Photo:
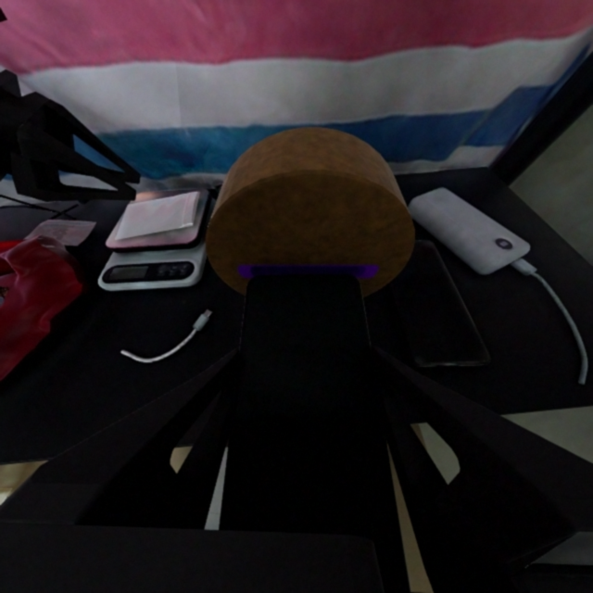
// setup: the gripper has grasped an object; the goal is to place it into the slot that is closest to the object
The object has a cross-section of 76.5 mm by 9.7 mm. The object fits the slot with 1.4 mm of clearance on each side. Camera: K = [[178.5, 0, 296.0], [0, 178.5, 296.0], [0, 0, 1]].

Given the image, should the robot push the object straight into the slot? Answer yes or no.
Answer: No. Tilt the object's rear end 5 degrees toward the camera, pivoting on its leading end. Shift the object 0.0030 m right. Then guide it straight in.
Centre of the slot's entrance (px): (307, 271)
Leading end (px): (302, 276)
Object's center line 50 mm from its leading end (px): (304, 351)
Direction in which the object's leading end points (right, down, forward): [-0.01, -0.92, 0.39]
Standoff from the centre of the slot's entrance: 0.0032 m
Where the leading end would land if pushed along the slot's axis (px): (302, 272)
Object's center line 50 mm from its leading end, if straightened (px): (303, 350)
